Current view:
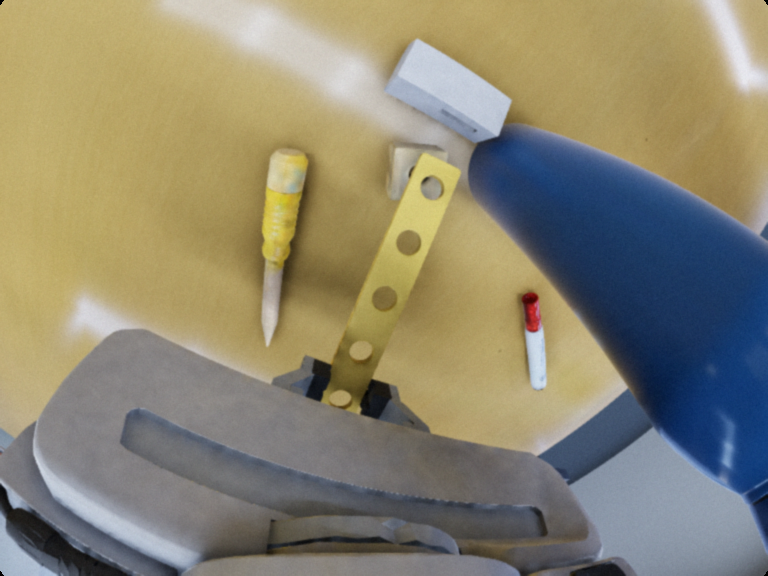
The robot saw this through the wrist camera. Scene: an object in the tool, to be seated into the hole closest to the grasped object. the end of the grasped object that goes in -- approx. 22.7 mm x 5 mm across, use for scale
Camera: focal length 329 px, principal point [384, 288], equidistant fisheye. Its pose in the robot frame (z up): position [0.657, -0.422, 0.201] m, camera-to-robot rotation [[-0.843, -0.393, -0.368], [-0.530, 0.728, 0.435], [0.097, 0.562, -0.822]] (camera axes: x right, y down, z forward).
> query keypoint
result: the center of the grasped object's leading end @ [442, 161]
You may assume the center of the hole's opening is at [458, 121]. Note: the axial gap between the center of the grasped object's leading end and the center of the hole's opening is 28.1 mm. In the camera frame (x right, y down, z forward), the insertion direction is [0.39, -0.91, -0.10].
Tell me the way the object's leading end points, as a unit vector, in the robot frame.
[0.05, -0.92, -0.40]

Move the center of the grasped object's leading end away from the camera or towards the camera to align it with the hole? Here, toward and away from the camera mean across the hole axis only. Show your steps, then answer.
Leading end at [442, 161], hole at [458, 121]
Gap along the axis ≈ 28.1 mm
Pushed straight in, it lands at [460, 116]
Its miss has a component of 4.9 px towards the camera
Scale that way ≈ 0.78 px/mm
Offset = 4.9 / 0.78 = 6.3 mm
Final answer: Away

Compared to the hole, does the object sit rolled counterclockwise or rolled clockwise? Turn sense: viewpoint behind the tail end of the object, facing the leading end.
Counterclockwise

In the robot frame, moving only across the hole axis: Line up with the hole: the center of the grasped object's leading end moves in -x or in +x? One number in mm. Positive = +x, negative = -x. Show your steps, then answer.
Move right ≈ -0.5 mm, along [-0.93, -0.20, 0.32]
Move away from the camera ≈ 6.3 mm, along [-0.37, 0.34, -0.86]
x: -0.5 × -0.93 + 6.3 × -0.37 = -1.9 mm
Final answer: -1.9

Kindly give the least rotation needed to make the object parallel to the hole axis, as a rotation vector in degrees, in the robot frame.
[0, 0, 1]

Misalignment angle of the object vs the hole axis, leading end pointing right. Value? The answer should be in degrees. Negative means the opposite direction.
+1

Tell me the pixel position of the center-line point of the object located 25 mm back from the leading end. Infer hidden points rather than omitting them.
[423, 204]

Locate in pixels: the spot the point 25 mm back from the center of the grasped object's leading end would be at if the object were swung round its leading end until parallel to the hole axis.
[423, 204]
